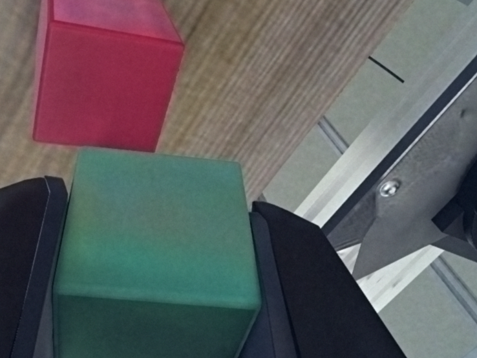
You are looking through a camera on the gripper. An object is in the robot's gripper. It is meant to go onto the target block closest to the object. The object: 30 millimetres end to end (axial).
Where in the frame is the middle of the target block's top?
[107, 96]
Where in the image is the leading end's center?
[152, 206]
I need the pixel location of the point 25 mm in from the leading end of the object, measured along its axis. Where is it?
[148, 321]
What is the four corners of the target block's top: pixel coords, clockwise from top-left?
[47, 21], [188, 45], [155, 157], [31, 144]
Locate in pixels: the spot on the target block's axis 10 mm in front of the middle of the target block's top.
[111, 120]
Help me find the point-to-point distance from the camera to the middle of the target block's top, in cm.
11.4 cm
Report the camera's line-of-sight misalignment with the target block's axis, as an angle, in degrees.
29°
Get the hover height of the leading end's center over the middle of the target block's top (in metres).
0.0235 m
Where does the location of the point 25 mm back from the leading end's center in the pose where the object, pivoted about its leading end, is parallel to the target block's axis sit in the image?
[177, 310]
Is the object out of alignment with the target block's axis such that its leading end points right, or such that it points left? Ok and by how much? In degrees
Right, 11°
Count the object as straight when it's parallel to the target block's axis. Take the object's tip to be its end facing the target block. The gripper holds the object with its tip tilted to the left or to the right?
The tip is tilted to the right.
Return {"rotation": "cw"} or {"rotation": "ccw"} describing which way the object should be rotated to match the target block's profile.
{"rotation": "cw"}
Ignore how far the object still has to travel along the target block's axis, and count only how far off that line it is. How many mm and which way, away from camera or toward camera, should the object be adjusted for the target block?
12.9 mm toward the camera.
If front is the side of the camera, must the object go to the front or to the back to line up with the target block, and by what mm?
To the front, 12.9 mm.
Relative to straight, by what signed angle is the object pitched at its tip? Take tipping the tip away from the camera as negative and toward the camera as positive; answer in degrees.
+5°
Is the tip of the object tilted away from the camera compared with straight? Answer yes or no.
no
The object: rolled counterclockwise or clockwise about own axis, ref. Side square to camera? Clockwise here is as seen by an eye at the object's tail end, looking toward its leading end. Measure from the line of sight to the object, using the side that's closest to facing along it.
Clockwise
